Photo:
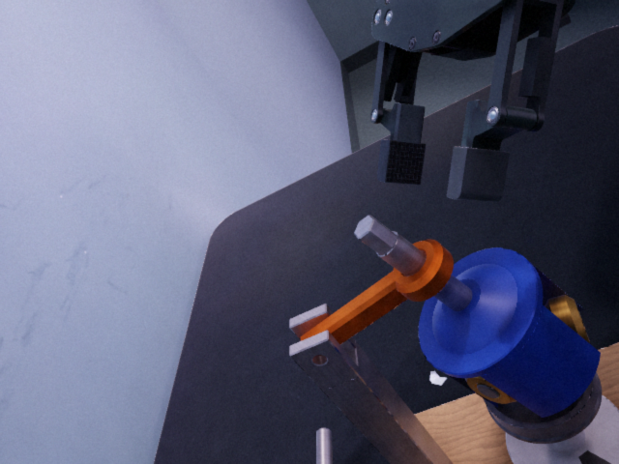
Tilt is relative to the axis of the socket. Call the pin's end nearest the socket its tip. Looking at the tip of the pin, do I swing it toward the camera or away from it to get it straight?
Away
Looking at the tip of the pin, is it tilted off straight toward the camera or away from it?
Toward
